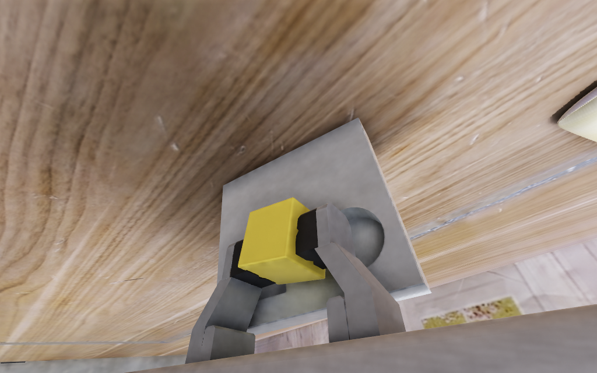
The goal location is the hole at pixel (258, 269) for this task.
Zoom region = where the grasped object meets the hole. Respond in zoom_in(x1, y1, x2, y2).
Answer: zoom_in(210, 80, 500, 370)
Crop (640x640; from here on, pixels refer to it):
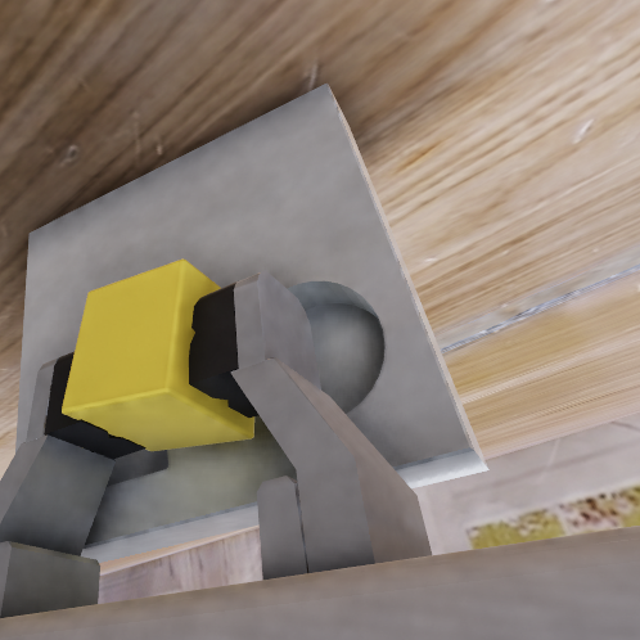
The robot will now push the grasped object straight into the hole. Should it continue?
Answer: Not yet. Swing the grasped object's tail end 9° towards the camera, pivoting on its leading end. Turn it 11° counterclockwise, as seen from its tail end. Shift the grasped object 14.5 mm down in the image and 21.7 mm away from the camera. Then slide it straight in.
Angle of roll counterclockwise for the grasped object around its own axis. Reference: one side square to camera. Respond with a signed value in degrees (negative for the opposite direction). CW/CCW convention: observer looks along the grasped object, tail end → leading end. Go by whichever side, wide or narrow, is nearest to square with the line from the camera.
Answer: 32
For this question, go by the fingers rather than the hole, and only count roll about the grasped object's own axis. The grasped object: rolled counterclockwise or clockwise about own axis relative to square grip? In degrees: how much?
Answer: clockwise, 7°
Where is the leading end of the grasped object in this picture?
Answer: (205, 383)
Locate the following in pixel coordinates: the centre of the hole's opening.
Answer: (108, 417)
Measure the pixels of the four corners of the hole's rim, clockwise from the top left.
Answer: (58, 375), (157, 338), (168, 468), (56, 501)
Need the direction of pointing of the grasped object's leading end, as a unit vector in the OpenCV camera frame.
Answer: [0.60, 0.51, 0.62]
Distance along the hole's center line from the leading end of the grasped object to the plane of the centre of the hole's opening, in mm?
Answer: 2.6 mm
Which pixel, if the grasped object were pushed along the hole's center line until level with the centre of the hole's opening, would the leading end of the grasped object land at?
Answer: (211, 387)
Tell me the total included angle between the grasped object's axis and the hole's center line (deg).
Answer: 9°
